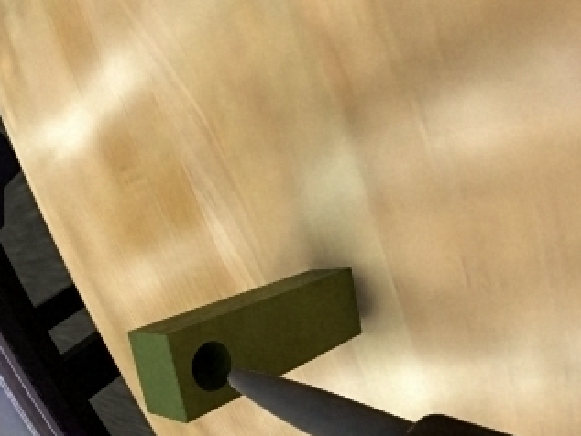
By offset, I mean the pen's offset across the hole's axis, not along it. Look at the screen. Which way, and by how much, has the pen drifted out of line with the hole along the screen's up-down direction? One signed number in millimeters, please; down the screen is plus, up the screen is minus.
+1.7 mm

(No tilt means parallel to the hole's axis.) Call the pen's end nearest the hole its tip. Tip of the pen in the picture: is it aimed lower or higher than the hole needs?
higher

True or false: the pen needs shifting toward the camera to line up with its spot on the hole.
False

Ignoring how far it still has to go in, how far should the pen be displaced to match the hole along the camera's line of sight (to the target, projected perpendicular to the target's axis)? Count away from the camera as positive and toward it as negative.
+3.4 mm
